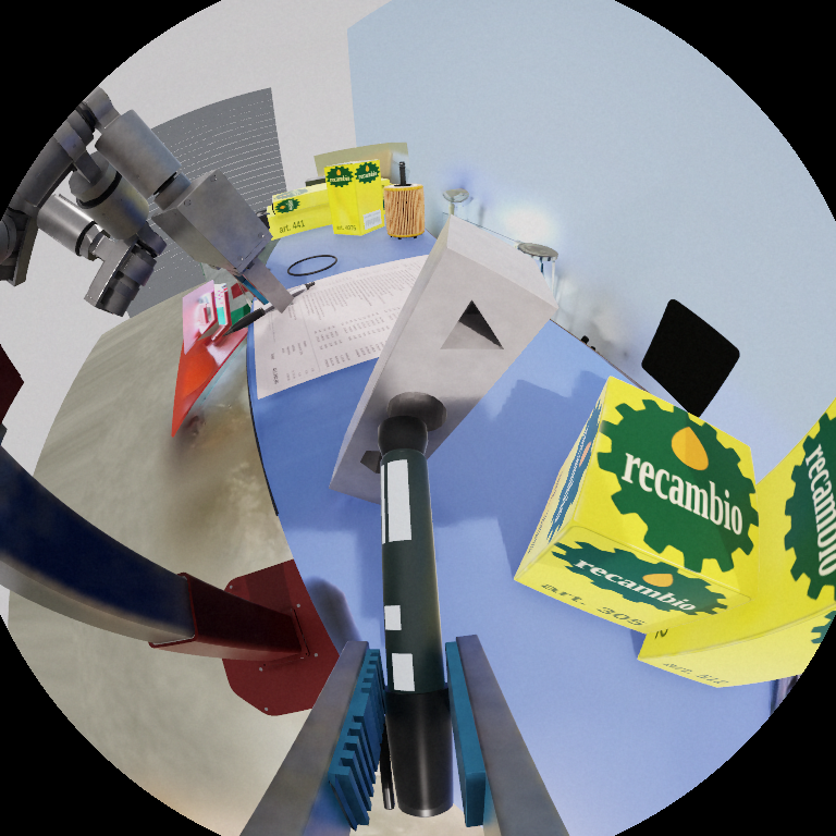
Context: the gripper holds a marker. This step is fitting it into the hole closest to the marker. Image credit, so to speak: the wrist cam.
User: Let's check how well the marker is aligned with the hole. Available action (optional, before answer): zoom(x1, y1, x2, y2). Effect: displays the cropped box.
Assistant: zoom(220, 370, 500, 650)
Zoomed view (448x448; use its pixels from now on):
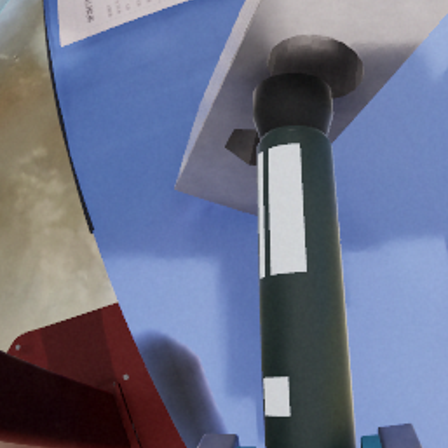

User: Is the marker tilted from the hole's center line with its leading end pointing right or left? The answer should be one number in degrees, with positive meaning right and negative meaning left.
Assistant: -11

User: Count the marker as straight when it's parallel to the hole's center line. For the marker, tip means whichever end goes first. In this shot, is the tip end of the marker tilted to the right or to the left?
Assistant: It's tilted to the left.

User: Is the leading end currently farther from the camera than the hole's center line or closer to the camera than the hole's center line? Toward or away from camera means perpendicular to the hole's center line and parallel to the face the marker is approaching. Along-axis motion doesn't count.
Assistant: Farther

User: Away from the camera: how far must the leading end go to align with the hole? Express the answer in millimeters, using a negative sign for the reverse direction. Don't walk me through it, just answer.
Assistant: -6.1

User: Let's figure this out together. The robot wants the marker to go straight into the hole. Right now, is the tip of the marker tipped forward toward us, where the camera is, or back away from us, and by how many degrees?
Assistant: Forward toward us, 5 degrees.

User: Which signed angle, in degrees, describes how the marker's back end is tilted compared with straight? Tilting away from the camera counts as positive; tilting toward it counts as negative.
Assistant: +5°

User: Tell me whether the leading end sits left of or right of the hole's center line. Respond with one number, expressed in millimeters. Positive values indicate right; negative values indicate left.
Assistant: -4.4
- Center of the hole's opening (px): (315, 69)
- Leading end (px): (291, 87)
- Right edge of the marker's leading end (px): (327, 88)
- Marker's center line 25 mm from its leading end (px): (296, 191)
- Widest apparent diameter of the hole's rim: 97 px
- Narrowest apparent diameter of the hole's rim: 64 px
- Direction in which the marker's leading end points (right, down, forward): [-0.06, -0.82, 0.56]
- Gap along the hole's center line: 1.3 mm
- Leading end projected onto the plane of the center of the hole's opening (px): (292, 83)
